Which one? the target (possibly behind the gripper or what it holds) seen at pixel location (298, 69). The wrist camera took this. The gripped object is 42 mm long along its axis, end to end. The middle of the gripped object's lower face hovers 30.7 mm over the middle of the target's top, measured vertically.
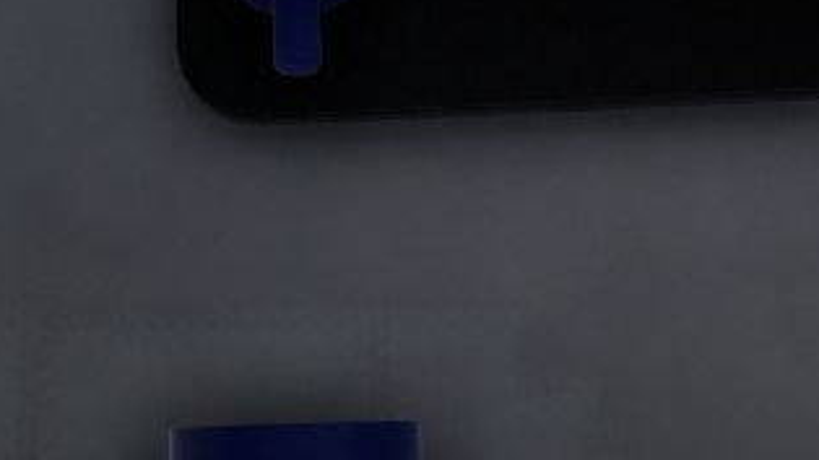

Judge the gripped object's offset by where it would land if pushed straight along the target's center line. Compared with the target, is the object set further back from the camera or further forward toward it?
Further forward
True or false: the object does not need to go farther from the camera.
False
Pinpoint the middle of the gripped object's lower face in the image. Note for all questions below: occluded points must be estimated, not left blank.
(295, 425)
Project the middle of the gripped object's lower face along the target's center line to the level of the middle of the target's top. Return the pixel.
(280, 59)
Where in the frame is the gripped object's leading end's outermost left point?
(170, 429)
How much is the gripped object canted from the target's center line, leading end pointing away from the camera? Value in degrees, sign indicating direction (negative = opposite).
-6
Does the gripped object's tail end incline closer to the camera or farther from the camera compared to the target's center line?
farther
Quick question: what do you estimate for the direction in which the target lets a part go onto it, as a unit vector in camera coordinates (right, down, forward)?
[-0.05, -0.88, 0.47]
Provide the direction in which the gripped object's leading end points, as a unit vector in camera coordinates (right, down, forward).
[-0.03, -0.92, 0.38]
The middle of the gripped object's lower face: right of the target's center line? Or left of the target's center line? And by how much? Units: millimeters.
left, 1.5 mm
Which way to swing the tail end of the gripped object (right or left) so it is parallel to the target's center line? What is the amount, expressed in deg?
right, 1 degree
